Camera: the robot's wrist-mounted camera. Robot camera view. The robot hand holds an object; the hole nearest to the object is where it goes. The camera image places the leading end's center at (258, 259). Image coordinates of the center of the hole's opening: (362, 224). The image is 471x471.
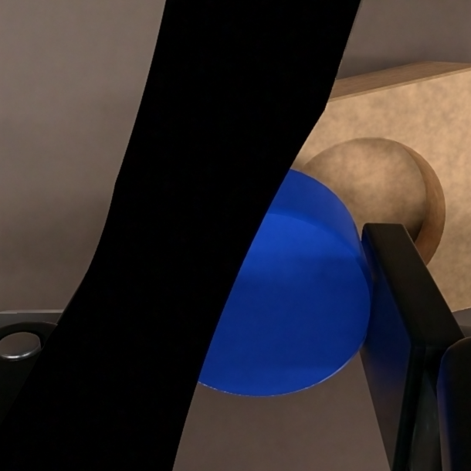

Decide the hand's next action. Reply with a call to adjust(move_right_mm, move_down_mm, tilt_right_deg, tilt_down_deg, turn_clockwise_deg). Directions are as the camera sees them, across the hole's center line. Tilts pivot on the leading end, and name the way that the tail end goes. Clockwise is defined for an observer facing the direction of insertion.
adjust(26.0, -0.4, 9, -10, 0)
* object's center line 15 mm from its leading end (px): (257, 306)
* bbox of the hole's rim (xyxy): [276, 137, 445, 304]
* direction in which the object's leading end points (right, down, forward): [0.03, -0.49, 0.87]
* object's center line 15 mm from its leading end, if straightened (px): (272, 292)
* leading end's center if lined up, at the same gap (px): (391, 251)
